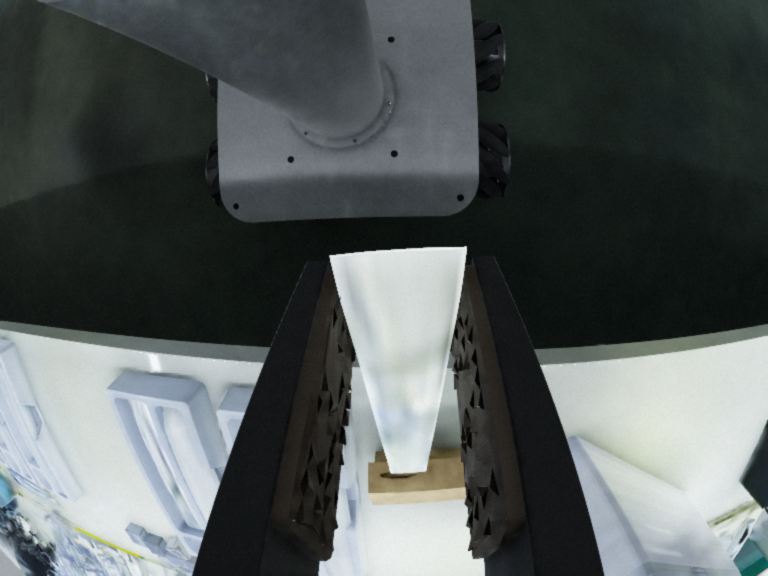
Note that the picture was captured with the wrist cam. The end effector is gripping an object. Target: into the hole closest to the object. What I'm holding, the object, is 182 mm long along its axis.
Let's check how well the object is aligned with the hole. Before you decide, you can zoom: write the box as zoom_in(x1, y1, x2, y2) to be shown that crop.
zoom_in(350, 400, 450, 500)
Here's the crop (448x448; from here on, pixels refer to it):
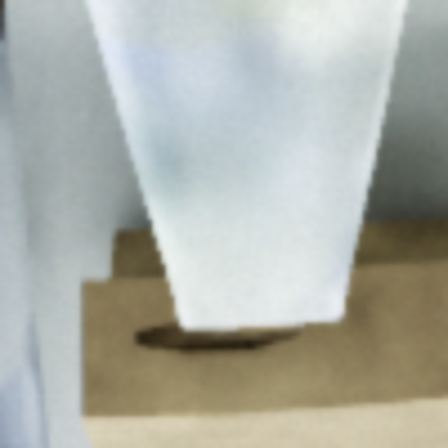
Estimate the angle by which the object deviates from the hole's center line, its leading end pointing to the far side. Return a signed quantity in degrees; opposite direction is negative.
7
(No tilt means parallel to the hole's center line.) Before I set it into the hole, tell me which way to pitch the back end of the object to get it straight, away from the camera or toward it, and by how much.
Away from the camera by 7°
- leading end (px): (261, 322)
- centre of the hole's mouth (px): (217, 335)
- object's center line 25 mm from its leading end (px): (259, 287)
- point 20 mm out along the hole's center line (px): (213, 291)
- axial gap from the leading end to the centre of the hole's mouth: 6.2 mm
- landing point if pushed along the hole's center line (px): (261, 335)
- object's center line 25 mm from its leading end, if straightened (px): (261, 263)
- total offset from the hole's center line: 6.0 mm
